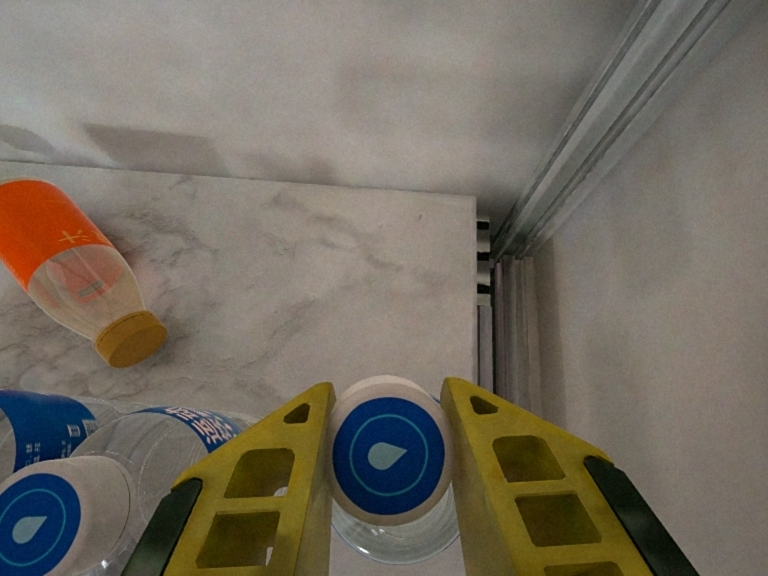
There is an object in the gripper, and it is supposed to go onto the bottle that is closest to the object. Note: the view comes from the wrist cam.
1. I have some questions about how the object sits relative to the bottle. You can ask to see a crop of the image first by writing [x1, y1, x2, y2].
[250, 246, 580, 576]
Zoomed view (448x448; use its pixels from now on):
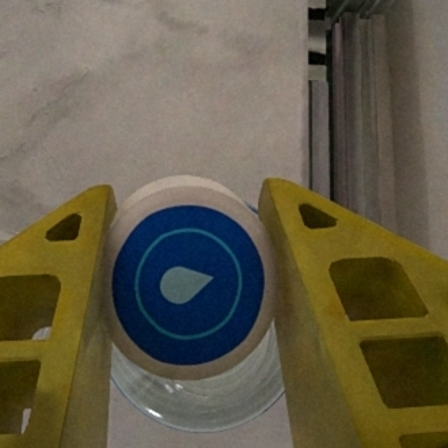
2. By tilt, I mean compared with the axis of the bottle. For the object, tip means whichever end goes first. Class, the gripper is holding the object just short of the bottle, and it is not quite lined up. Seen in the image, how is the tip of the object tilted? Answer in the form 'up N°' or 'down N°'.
up 12°
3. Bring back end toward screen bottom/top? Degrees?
Toward screen top, 12°
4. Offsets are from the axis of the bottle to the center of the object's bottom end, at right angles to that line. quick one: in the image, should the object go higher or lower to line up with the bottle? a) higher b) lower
b
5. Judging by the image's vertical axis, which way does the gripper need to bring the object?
Down
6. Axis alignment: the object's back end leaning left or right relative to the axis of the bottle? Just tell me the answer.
right
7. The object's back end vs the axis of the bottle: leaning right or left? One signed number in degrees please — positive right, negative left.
+2
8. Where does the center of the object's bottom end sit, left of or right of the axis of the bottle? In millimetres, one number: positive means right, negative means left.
-5.6
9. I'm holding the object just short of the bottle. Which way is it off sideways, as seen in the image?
Left.
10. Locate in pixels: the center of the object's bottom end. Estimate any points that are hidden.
(183, 259)
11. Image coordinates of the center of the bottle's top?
(211, 328)
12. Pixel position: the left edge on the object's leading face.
(100, 260)
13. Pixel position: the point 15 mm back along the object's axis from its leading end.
(188, 282)
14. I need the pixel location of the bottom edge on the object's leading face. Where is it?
(182, 346)
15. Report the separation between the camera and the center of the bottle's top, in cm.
11.7 cm
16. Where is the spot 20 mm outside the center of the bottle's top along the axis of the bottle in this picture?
(219, 347)
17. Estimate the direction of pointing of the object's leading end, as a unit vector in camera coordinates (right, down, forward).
[-0.05, 0.13, 0.99]
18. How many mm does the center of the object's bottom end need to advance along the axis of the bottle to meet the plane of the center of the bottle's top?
Can't tell exactly when looking along the axis: probably 5 to 18 mm. A look from the side would help.
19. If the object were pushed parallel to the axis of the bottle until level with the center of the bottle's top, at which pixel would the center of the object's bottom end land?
(183, 258)
